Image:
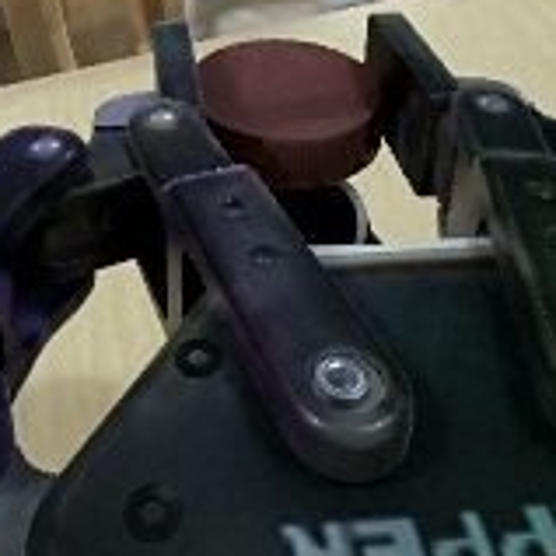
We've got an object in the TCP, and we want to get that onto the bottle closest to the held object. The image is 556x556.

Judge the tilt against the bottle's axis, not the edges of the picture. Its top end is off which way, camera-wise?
Away from the camera.
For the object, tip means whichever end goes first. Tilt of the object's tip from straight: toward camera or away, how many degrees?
Toward, 9.6°
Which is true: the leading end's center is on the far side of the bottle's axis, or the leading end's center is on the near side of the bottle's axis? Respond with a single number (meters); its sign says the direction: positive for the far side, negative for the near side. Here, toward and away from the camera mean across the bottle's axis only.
0.006
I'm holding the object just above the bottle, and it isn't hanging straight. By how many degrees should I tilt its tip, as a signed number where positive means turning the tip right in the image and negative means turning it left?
8.4°
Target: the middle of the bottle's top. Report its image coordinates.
(286, 218)
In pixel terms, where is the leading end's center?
(281, 126)
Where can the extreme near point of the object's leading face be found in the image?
(292, 190)
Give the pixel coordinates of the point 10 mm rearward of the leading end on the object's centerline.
(283, 86)
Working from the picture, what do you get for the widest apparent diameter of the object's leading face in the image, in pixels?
200 px
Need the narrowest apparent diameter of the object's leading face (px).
112 px
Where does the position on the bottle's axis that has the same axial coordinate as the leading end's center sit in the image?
(277, 149)
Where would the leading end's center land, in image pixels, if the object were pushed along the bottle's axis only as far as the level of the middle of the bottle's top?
(289, 195)
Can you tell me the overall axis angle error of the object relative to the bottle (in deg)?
12.7°
